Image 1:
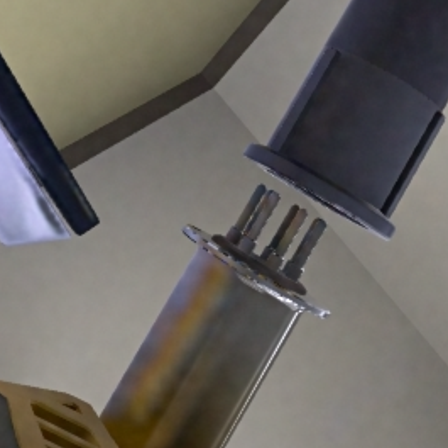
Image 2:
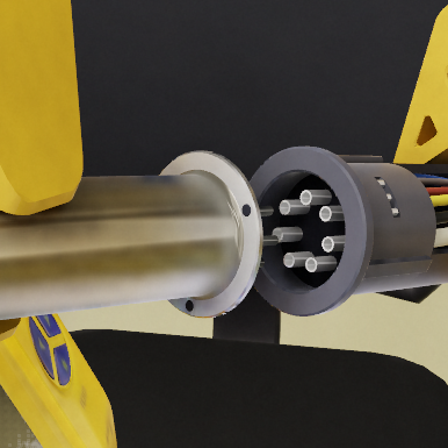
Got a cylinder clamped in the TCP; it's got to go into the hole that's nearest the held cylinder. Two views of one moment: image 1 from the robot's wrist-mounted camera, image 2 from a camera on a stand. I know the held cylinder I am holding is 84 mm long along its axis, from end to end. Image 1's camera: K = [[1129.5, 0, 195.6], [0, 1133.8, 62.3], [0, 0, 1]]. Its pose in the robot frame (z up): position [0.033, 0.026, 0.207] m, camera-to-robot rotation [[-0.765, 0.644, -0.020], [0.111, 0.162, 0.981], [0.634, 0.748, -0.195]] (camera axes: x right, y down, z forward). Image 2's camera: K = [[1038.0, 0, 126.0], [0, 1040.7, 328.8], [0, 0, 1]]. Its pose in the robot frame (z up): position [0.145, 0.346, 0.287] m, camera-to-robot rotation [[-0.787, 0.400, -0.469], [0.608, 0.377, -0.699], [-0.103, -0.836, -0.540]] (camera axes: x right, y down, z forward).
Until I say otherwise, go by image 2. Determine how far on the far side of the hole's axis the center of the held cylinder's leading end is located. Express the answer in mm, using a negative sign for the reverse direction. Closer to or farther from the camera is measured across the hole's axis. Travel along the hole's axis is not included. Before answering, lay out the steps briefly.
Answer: Image 2: leading end at (252, 231), hole at (296, 232)
Image 1: leading end at (294, 203), hole at (315, 197)
Let g be the gap along the axis, d the offset away from image 2's camera, and s the offset downward in image 2
s ≈ -0.6 mm
In image 2 it looks 8.0 mm out along the axis: 0.67 g + 0.75 d = 8.0
In image 1 it looks 2.6 mm out along the axis: 1.0 g - 0.03 d + 0.01 s = 2.6
Solving: g = 2.8 mm, d = 8.1 mm
Answer: 8.1
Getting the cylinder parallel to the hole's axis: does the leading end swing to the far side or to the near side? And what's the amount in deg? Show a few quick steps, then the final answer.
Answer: Leading end at (252, 231)
50 mm back along its center line: (24, 247)
If it were straight, that would be at (21, 245)
The difference has a component of 3.1 px to the near side
At about 3.63 px/mm, that's 3.1 / 3.63 = 0.9 mm
Its tail end leans asin(0.9 / 50) = 1° that way, so its leading end points to the far side
Answer: Near side, 1°
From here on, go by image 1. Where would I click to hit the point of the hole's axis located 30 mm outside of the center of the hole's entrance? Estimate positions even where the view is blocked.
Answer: (229, 345)
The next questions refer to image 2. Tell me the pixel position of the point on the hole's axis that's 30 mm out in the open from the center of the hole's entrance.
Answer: (169, 240)
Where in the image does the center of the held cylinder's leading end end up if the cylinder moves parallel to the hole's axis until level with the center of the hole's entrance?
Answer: (263, 230)
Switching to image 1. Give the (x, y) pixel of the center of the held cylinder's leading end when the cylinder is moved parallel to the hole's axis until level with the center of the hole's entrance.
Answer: (303, 188)
